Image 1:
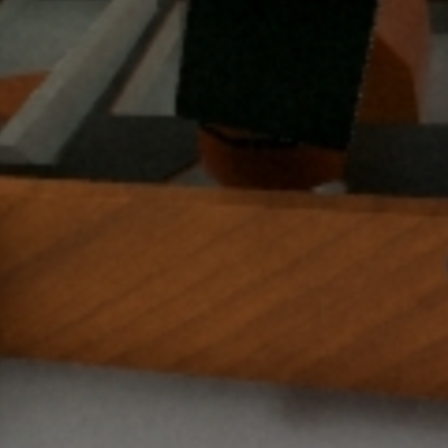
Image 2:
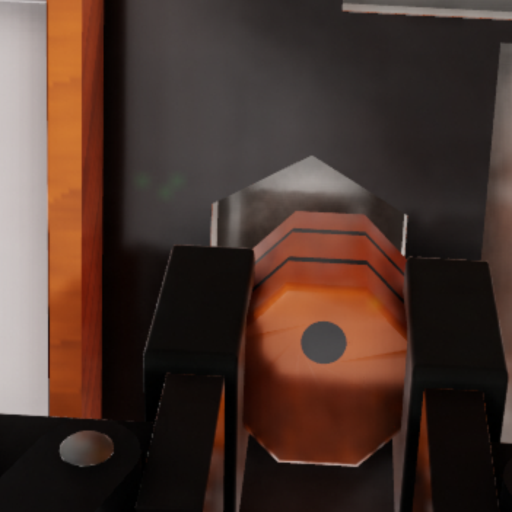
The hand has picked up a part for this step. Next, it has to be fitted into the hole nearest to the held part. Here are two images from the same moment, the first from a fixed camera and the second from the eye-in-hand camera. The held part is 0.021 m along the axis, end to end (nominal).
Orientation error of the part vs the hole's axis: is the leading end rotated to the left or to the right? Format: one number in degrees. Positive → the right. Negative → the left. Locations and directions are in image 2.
-1
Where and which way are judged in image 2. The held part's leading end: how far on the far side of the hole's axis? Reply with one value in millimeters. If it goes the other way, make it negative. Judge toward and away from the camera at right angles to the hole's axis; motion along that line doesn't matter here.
1.9
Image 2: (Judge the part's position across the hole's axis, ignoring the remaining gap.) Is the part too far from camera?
Yes
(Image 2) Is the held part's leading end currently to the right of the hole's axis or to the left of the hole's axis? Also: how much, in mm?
Right, 2.0 mm
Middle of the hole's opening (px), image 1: (254, 182)
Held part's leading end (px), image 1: (274, 166)
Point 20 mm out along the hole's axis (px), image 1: (243, 13)
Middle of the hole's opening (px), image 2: (306, 263)
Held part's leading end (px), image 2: (326, 288)
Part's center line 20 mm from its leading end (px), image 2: (322, 374)
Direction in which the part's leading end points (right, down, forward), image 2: [0.05, -0.26, 0.96]
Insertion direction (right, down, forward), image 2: [0.06, -0.27, 0.96]
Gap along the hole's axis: 1.0 mm
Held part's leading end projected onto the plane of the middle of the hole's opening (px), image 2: (326, 285)
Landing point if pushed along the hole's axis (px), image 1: (275, 175)
